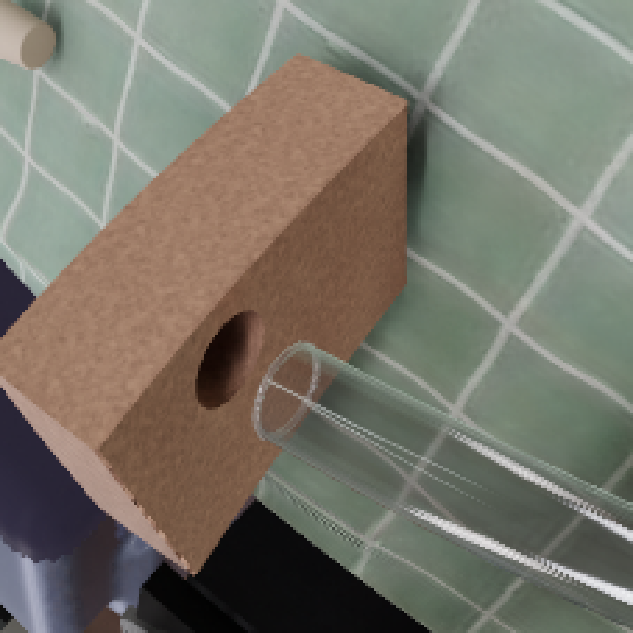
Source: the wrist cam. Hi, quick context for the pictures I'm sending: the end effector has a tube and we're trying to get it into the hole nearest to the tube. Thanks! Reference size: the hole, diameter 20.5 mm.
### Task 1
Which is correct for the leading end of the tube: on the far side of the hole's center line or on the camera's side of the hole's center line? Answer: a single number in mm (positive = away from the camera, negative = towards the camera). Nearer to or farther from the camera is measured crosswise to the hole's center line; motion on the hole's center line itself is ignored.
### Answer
1.5

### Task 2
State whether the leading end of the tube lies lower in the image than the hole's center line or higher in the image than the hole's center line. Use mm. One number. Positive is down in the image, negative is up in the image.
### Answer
-0.5

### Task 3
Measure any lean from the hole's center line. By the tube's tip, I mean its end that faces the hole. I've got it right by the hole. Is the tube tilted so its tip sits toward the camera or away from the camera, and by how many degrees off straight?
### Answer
Tip away from the camera, 3.8°

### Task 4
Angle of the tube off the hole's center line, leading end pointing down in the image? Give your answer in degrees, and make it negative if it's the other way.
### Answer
1.0
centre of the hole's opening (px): (230, 360)
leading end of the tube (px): (284, 389)
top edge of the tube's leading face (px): (310, 342)
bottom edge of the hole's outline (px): (204, 408)
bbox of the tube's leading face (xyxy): [250, 340, 316, 438]
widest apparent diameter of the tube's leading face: 107 px
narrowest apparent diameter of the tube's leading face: 49 px
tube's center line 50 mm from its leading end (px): (522, 514)
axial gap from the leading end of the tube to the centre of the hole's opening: 12.2 mm
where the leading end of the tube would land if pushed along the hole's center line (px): (235, 360)
